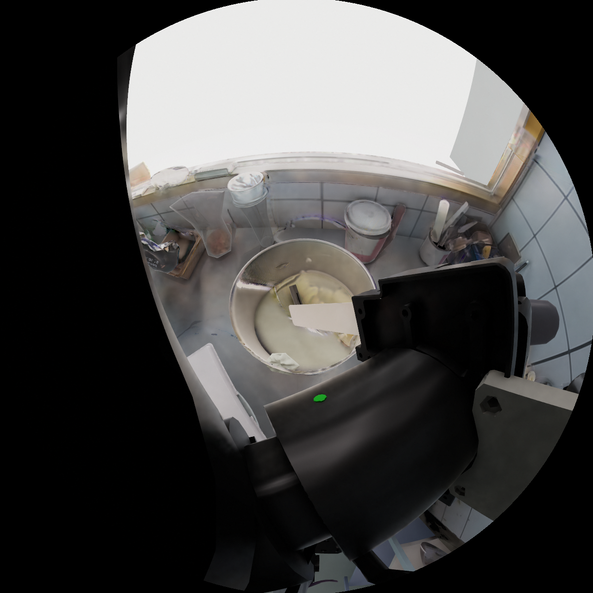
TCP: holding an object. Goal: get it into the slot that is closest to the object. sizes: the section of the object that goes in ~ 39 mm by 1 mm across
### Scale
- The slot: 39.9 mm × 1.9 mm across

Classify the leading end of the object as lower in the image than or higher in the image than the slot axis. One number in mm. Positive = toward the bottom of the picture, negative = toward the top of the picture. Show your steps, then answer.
Leading end at [291, 315], slot at [300, 302]
Gap along the axis ≈ 8.2 mm
Pushed straight in, it lands at [289, 315]
Its miss has a component of 11.5 px toward the bottom of the picture
Scale that way ≈ 0.52 px/mm
Offset = 11.5 / 0.52 = 22.1 mm
Answer: 22.1

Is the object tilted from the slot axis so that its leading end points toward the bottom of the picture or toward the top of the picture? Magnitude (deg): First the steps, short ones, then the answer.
Leading end at [291, 315]
50 mm back along its center line: [303, 316]
If it were straight, that would be at [303, 314]
The difference has a component of 1.4 px toward the bottom of the picture
At about 0.61 px/mm, that's 1.4 / 0.61 = 2.3 mm
Its back end leans asin(2.3 / 50) = 3° that way, so its leading end points toward the top of the picture
Answer: 3° up

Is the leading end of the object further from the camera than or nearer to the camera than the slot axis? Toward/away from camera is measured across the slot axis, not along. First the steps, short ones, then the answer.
Leading end at [291, 315], slot at [300, 302]
Gap along the axis ≈ 8.2 mm
Pushed straight in, it lands at [289, 315]
Its miss has a component of 12.0 px nearer to the camera
Scale that way ≈ 0.47 px/mm
Offset = 12.0 / 0.47 = 25.5 mm
Answer: nearer

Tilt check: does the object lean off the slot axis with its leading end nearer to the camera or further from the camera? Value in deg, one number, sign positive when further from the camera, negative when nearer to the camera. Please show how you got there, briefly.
If it were straight, the object would be seen about 25° from end-on
It's seen about 24° from end-on
Its back end leans 25 - 24 = 1° nearer to the camera, so its leading end points further from the camera
Answer: 1
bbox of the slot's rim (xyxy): [296, 292, 303, 312]
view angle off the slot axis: 27°
